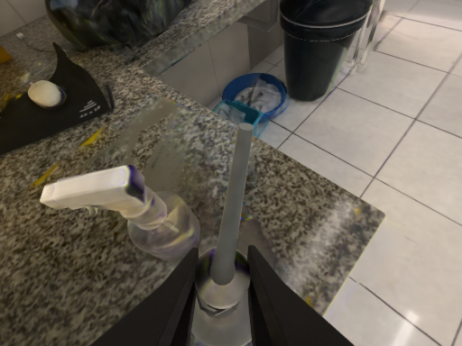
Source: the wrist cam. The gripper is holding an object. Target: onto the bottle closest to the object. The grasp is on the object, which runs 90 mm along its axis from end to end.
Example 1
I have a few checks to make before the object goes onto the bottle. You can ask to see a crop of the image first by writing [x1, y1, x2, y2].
[120, 176, 290, 346]
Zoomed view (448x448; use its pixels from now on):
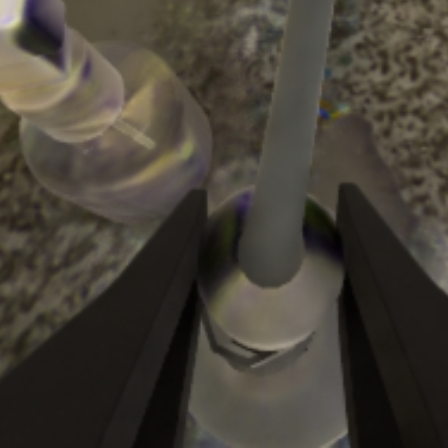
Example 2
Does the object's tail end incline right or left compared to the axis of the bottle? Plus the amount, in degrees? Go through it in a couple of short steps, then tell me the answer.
Leading end at [270, 274]
50 mm back along its center line: [272, 211]
If it were straight, that would be at [203, 233]
The difference has a component of 67.1 px right
At about 8.12 px/mm, that's 67.1 / 8.12 = 8.3 mm
Its tail end leans asin(8.3 / 50) = 10° that way, so its leading end points left
Final answer: Right, 10 degrees
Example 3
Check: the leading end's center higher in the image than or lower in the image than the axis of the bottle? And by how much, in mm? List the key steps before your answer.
Leading end at [270, 274], bottle at [248, 306]
Gap along the axis ≈ 4.4 mm
Pushed straight on, it lands at [273, 277]
Its miss has a component of 29.3 px up in the image
Scale that way ≈ 5.66 px/mm
Offset = 29.3 / 5.66 = 5.2 mm
Final answer: Higher, 5.2 mm
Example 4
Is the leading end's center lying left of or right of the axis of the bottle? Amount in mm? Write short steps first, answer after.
Leading end at [270, 274], bottle at [248, 306]
Gap along the axis ≈ 4.4 mm
Pushed straight on, it lands at [273, 277]
Its miss has a component of 24.7 px right
Scale that way ≈ 5.0 px/mm
Offset = 24.7 / 5.0 = 4.9 mm
Final answer: Right, 4.9 mm
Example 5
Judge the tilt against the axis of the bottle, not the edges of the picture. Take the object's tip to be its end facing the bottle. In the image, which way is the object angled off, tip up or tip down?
Tip down
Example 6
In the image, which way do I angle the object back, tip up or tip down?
Tip up
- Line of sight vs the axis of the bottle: 11 degrees
